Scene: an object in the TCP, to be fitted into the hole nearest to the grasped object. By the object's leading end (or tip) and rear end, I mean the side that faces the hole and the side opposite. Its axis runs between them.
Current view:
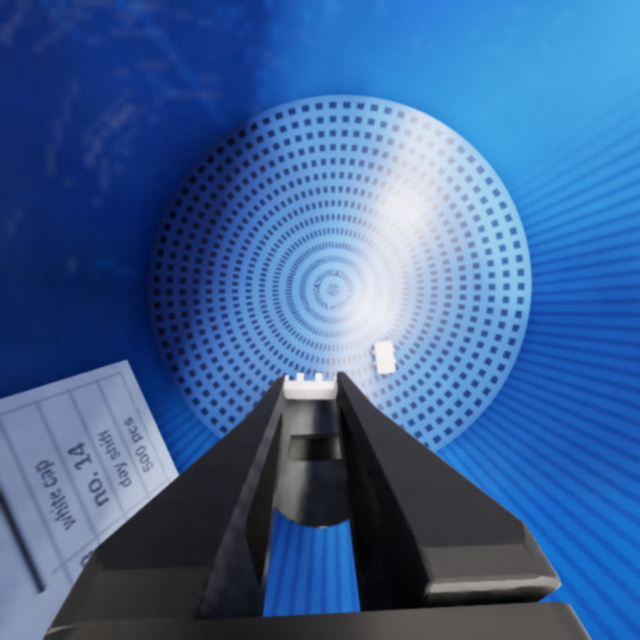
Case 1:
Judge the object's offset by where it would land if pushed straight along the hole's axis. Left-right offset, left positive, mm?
6.8 mm

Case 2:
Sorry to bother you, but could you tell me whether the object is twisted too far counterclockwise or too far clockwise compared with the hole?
Clockwise

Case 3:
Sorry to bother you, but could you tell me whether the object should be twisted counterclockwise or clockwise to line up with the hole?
Counterclockwise

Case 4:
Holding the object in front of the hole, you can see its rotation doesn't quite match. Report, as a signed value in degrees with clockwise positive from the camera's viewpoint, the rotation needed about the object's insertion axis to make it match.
-3 degrees

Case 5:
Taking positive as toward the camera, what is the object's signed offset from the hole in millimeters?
-20.4 mm

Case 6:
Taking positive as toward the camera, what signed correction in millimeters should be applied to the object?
+20.4 mm

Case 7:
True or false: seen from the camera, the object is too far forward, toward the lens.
False
